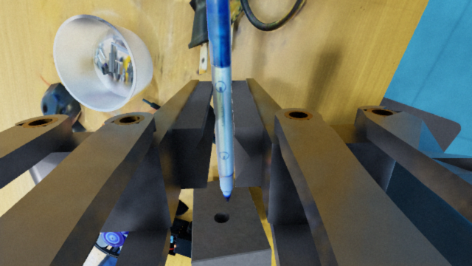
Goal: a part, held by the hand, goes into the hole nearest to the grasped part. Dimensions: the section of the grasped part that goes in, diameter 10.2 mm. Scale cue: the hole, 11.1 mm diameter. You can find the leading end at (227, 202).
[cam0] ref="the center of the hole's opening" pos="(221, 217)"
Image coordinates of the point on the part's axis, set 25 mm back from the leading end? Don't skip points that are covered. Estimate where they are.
(226, 175)
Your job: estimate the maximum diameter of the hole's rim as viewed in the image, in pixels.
16
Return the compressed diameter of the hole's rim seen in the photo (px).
11
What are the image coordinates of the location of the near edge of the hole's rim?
(222, 223)
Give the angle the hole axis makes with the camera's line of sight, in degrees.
50
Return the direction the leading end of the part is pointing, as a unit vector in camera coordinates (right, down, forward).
[0.01, 0.84, 0.55]
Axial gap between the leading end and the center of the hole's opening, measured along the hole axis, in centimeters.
1.20 cm
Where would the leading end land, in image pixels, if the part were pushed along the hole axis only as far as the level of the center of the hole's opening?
(228, 216)
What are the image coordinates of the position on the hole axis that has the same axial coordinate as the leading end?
(220, 203)
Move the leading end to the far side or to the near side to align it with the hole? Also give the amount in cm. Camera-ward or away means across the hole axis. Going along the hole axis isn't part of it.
0.08 cm to the near side
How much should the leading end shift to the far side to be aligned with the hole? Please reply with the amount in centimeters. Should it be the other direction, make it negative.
-0.08
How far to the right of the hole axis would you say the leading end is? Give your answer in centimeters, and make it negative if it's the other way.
0.48
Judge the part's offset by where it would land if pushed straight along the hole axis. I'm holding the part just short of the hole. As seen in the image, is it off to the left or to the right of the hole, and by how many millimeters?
To the right, 4.8 mm
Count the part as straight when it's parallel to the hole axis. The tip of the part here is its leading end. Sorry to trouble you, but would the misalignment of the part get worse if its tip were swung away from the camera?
Yes
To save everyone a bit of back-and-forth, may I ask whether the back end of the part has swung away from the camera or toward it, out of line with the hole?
Toward
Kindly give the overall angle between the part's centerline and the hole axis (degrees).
14
